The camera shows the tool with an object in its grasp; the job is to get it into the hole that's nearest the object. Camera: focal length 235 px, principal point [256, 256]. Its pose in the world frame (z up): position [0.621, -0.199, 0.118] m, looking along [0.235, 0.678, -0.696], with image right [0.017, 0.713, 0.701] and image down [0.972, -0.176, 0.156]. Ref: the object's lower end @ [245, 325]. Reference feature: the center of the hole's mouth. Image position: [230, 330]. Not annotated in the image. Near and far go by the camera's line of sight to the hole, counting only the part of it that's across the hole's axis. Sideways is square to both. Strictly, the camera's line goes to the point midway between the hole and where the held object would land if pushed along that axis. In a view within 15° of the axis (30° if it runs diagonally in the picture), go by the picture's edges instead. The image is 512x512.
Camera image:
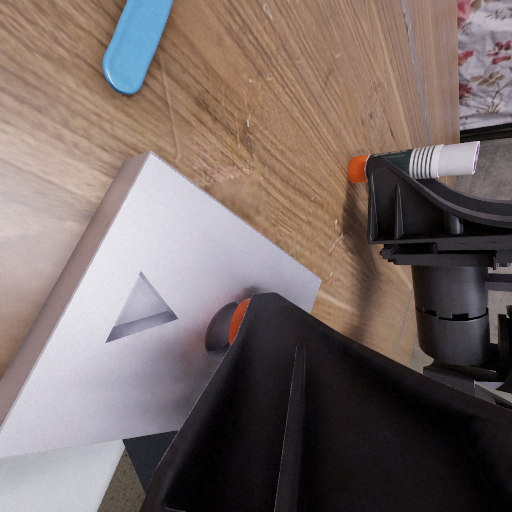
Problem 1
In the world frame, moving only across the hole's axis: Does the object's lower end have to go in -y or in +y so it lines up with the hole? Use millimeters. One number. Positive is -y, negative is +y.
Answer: 3.3

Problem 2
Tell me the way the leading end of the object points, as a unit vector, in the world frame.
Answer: [0.04, -0.24, -0.97]

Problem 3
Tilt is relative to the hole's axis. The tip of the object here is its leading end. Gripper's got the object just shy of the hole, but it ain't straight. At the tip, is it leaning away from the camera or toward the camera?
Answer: Toward

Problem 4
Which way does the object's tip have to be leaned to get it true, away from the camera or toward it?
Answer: Away

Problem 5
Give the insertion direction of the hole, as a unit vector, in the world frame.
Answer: [0.00, 0.00, -1.00]

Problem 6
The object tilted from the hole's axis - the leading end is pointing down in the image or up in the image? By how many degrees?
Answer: down, 11.2°

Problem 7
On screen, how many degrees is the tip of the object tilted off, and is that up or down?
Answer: 11.2°, down

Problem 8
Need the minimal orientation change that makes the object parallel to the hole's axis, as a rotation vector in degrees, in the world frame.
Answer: [14, 2, 0]
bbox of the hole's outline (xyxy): [204, 301, 252, 360]
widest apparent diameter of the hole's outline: 64 px
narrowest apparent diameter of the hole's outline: 41 px
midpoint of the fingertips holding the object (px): [271, 313]
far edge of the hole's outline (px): [247, 339]
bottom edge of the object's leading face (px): [236, 353]
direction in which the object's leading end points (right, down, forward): [-0.85, -0.07, 0.52]
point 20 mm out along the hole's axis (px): [258, 347]
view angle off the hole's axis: 46.9°
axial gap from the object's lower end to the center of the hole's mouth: 7.8 mm
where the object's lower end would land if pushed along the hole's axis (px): [235, 320]
